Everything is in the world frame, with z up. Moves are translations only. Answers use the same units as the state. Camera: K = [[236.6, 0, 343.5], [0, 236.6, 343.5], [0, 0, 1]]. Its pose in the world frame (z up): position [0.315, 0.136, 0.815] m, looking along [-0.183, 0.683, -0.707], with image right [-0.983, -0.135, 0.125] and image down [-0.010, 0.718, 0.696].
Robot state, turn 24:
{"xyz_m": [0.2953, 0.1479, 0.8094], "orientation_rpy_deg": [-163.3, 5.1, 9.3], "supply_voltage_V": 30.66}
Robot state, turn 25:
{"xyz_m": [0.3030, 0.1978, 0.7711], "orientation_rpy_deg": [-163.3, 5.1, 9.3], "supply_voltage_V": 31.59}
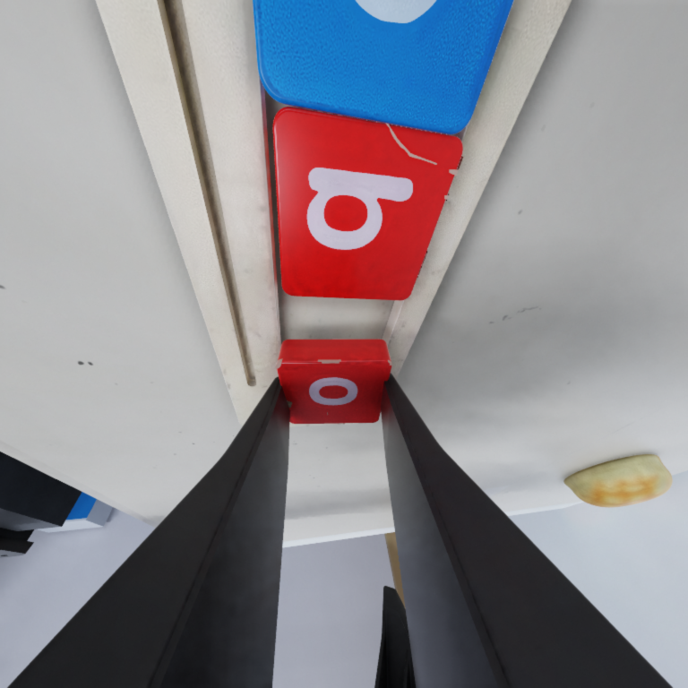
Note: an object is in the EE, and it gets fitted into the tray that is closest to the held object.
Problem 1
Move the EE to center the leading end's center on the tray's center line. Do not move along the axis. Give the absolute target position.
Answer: [0.3035, 0.1995, 0.7711]
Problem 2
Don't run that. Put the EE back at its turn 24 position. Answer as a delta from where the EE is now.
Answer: [-0.0077, -0.0499, 0.0383]
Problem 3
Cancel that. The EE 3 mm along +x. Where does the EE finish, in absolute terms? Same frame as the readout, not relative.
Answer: [0.3060, 0.1978, 0.7711]
